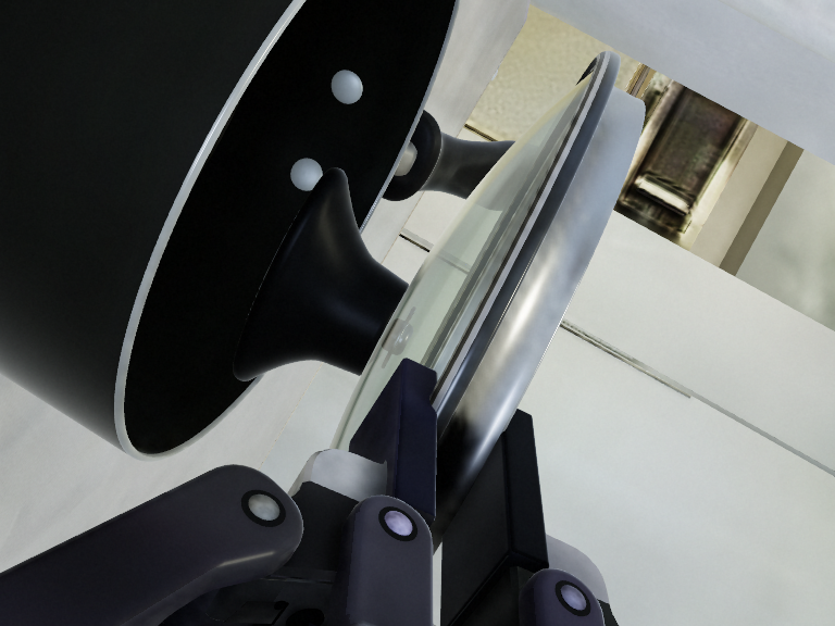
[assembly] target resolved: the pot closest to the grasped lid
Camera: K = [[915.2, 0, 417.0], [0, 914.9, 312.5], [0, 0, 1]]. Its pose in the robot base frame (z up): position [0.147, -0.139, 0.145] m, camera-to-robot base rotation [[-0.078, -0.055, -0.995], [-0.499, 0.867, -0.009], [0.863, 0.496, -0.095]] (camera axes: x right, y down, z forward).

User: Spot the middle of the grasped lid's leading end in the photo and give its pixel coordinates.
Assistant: [272, 270]
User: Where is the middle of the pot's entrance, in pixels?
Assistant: [317, 193]
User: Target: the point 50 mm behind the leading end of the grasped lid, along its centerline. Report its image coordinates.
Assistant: [443, 361]
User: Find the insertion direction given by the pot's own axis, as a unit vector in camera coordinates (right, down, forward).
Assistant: [-0.86, -0.50, 0.09]
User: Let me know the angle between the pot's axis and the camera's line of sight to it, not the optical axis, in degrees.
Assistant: 75 degrees
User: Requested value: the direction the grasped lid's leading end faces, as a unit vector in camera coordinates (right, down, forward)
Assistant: [-0.88, -0.47, 0.00]
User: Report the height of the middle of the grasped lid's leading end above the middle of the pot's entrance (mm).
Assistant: 1.4 mm
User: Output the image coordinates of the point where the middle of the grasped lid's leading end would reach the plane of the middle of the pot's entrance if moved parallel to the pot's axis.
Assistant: [268, 267]
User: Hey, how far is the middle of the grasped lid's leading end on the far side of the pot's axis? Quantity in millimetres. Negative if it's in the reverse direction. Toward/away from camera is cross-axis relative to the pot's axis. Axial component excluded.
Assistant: -6.1
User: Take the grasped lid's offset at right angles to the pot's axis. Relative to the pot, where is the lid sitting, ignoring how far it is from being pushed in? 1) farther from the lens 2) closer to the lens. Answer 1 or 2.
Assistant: 2
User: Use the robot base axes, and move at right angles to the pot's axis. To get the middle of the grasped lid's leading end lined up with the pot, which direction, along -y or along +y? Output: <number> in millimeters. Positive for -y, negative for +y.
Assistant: +23.4
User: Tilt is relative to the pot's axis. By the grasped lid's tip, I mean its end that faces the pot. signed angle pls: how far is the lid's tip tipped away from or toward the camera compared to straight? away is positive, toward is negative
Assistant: -5°
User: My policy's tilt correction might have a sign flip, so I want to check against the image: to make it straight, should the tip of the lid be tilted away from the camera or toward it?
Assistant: The tip should be tilted away from the camera.
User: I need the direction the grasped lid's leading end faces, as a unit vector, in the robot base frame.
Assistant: [0.09, 0.03, -1.00]
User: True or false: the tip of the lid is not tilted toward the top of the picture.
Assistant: True
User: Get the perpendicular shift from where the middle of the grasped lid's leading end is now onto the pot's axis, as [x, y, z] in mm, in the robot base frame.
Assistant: [-5.6, -23.4, 0.0]
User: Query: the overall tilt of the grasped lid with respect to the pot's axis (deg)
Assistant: 6 degrees
